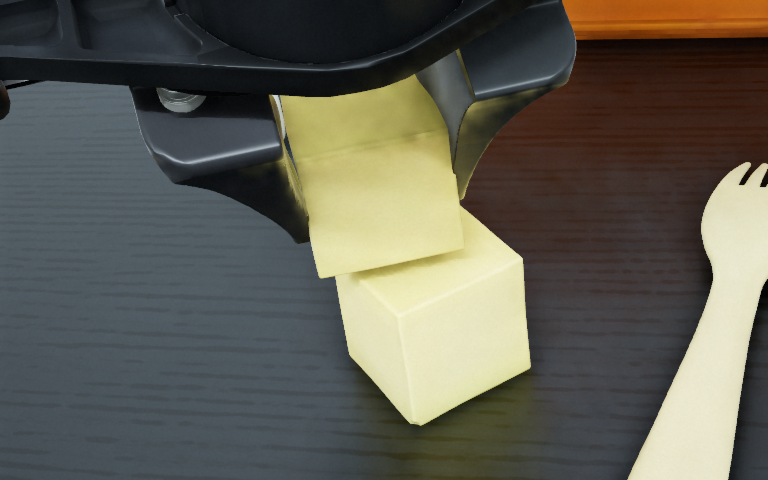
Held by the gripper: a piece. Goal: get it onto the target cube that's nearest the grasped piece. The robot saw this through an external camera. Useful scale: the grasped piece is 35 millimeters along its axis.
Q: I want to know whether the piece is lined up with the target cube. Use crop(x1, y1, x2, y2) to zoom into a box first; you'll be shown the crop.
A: crop(150, 0, 610, 460)
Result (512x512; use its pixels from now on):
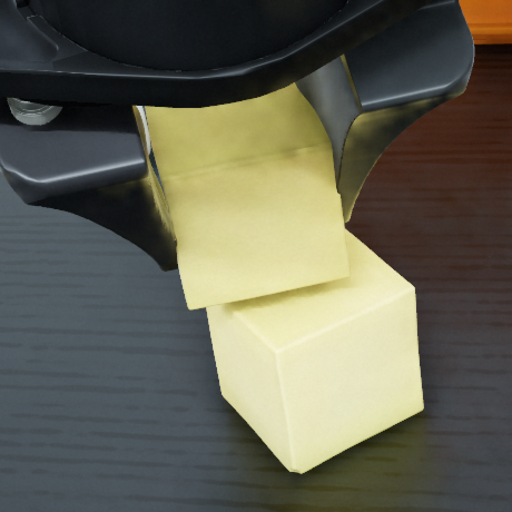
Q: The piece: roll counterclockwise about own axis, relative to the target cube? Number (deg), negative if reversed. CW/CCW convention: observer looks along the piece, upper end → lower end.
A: -20
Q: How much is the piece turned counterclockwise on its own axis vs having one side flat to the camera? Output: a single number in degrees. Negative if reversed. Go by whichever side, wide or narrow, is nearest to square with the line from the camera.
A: +4
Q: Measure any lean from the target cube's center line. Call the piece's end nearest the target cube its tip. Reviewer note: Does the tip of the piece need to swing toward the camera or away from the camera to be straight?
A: The tip needs to swing 5° toward the camera.
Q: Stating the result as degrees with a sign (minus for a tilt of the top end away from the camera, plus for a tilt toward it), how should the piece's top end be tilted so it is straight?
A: -5°
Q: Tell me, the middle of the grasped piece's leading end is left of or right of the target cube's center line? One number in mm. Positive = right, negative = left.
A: -9
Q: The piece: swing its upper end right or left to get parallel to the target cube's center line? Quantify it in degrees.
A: 0°
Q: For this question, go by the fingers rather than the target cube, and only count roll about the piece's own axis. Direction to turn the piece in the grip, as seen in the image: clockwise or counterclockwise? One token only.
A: counterclockwise
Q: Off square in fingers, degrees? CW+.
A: +2°
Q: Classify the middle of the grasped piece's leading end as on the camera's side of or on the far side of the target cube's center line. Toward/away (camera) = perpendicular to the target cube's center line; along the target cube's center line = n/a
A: Far side
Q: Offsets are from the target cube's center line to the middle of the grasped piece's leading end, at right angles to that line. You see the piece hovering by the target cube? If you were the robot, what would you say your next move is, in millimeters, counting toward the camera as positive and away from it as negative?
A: +6 mm
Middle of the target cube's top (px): (304, 278)
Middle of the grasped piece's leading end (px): (256, 244)
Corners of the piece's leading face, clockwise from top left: (168, 213), (319, 182), (351, 278), (188, 313)
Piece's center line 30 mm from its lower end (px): (237, 131)
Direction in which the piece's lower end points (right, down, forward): [0.12, 0.74, 0.66]
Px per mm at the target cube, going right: 4.7
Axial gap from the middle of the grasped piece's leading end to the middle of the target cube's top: 7 mm
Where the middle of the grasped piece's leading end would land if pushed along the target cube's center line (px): (261, 269)
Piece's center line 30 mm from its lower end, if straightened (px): (235, 125)
